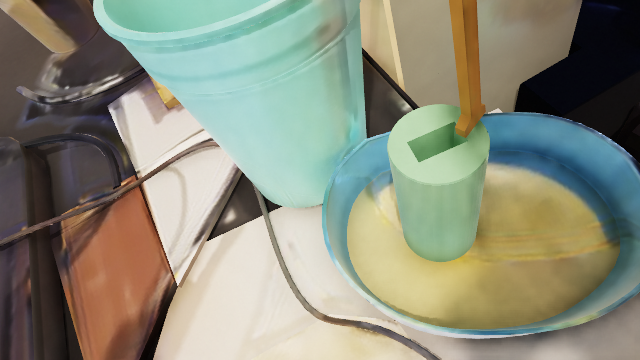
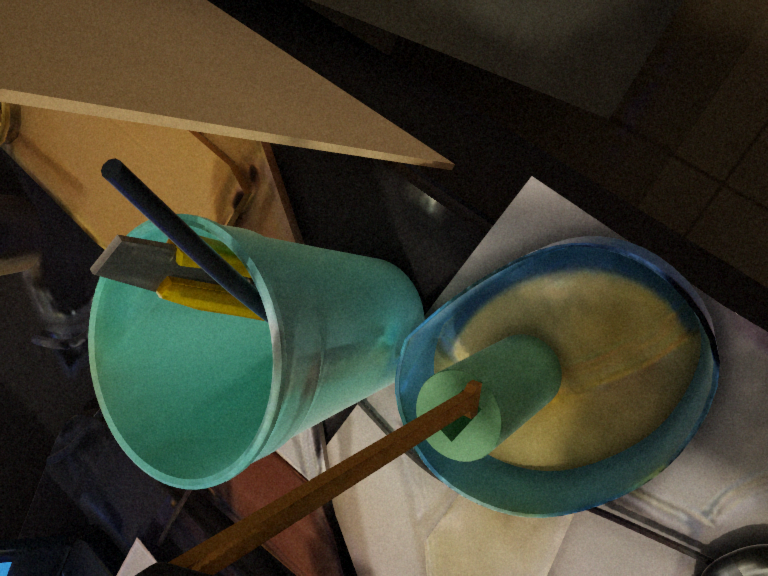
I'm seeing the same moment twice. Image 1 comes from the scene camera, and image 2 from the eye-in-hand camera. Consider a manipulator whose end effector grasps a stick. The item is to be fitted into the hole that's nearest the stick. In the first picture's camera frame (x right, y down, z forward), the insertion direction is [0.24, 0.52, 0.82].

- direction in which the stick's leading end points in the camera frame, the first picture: [0.34, 0.50, 0.80]
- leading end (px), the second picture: x=475, y=397
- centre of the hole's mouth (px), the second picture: x=457, y=416
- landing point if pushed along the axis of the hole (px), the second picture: x=478, y=395
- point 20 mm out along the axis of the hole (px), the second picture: x=425, y=436
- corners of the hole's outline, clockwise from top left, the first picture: x=406, y=142, x=454, y=121, x=468, y=140, x=418, y=162
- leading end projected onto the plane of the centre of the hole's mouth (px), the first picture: x=470, y=128
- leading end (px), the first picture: x=470, y=122
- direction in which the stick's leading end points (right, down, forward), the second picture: [0.58, -0.17, 0.80]
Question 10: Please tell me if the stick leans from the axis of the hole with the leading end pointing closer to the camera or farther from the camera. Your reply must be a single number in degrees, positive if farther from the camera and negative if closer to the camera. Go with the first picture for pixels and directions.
1
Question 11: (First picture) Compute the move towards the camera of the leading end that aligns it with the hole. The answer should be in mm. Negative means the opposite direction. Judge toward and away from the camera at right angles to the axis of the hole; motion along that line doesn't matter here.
4.5
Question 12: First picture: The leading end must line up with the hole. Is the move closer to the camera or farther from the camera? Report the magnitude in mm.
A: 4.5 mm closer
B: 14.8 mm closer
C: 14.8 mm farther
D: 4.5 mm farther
A
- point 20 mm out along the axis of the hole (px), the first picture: x=435, y=92
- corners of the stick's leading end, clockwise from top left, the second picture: x=472, y=379, x=482, y=382, x=477, y=415, x=467, y=411
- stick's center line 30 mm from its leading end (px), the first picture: x=464, y=38
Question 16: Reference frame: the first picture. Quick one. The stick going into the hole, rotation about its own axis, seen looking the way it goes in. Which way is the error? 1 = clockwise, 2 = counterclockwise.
2
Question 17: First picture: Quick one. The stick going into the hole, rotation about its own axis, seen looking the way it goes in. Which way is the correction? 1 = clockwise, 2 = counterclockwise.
1
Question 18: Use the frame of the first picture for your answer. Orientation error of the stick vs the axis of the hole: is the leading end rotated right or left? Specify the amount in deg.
right, 6°
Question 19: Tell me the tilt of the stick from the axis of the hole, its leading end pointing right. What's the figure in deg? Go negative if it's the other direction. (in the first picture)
6
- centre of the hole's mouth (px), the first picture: x=436, y=141
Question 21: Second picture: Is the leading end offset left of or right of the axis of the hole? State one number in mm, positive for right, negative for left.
6.6
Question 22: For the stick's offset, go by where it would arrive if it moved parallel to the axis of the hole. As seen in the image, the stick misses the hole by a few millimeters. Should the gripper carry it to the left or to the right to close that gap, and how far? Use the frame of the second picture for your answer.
To the left, 6.6 mm
